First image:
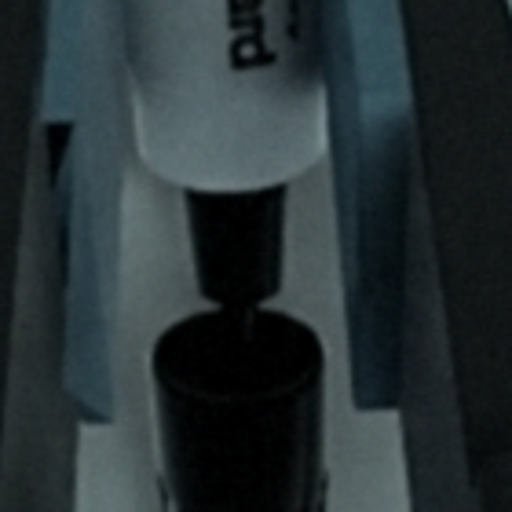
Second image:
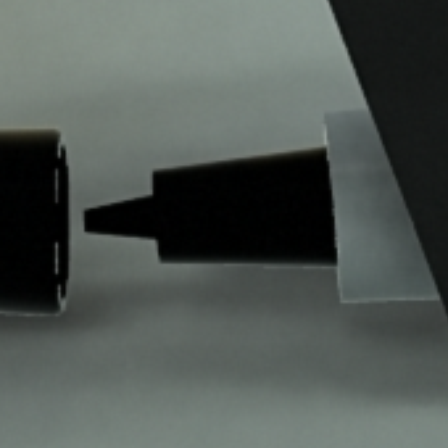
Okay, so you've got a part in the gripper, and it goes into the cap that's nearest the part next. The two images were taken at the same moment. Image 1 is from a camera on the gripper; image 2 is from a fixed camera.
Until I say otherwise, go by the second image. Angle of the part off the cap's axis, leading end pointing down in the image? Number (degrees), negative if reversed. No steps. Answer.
5
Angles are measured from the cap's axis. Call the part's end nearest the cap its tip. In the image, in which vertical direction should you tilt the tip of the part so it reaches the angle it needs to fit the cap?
Up
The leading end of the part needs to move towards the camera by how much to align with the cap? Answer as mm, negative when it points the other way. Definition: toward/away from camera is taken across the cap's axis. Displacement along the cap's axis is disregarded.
-0.5
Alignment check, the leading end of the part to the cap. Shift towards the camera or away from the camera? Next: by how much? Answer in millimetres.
0.5 mm away
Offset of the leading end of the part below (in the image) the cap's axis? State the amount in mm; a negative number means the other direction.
-0.1
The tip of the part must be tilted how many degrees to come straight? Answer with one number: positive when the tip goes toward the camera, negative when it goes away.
+2°
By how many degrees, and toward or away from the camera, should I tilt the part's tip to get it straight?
2 degrees, toward the camera.
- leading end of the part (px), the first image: (242, 335)
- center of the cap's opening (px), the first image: (237, 352)
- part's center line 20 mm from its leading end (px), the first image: (231, 140)
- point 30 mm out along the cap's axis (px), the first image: (223, 41)
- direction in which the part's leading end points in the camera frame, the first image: [0.06, 0.90, 0.43]
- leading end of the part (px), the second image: (84, 221)
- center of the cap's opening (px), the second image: (63, 221)
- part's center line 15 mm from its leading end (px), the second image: (268, 210)
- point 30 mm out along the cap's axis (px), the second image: (438, 228)
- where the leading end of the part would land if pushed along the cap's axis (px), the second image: (62, 221)
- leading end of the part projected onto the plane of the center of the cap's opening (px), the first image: (242, 353)
